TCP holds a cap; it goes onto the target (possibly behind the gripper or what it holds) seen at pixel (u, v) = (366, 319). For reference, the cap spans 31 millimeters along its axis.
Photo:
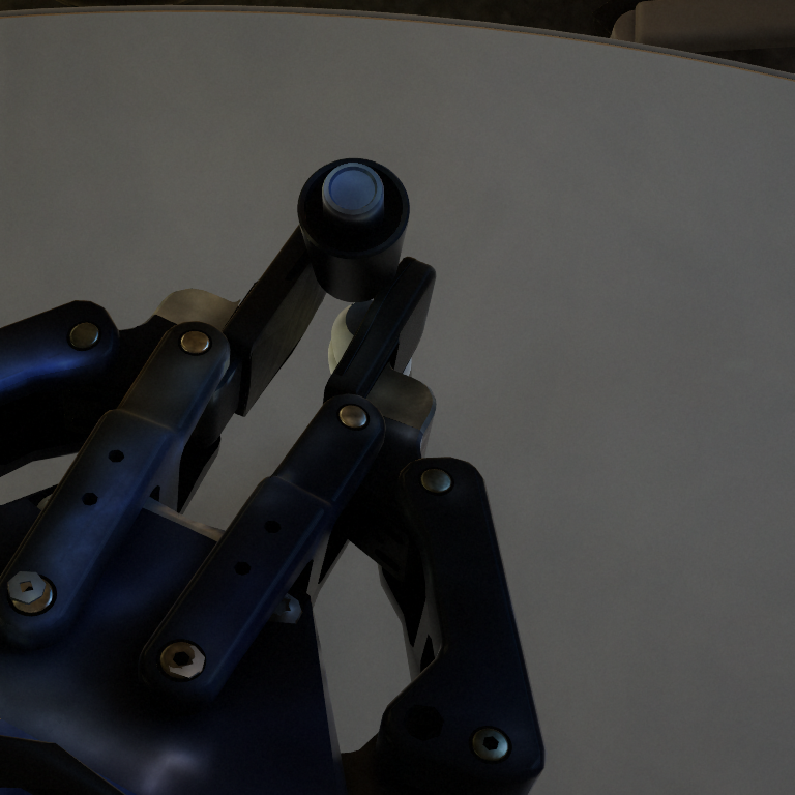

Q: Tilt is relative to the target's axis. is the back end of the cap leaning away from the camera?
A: yes

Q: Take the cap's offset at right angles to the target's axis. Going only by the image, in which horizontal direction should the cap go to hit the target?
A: Rightward

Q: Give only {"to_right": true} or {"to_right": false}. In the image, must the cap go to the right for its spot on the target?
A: {"to_right": true}

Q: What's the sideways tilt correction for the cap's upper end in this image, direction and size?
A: Left, 2°

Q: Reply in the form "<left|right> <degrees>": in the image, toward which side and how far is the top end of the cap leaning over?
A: right 2

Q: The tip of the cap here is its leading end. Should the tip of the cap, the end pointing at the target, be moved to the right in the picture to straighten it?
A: Yes

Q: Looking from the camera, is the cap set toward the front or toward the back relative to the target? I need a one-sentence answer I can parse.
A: It is set toward the back.
